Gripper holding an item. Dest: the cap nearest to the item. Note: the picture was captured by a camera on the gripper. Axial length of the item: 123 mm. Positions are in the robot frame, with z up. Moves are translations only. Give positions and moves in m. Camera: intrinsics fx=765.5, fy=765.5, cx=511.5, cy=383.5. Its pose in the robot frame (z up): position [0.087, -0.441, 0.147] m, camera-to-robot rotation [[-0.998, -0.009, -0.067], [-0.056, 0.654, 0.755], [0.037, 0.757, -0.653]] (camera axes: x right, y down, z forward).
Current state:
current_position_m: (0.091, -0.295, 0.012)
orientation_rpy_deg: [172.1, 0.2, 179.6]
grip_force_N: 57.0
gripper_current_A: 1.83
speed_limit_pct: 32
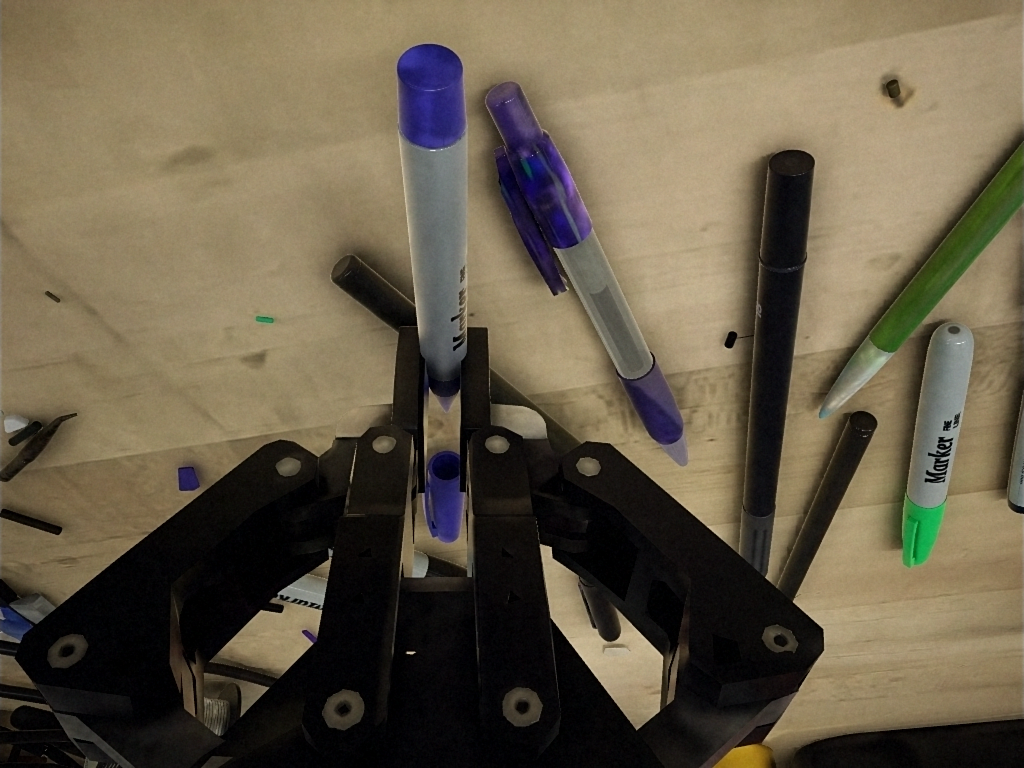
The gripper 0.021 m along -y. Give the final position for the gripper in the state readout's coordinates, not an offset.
(0.091, -0.316, 0.012)
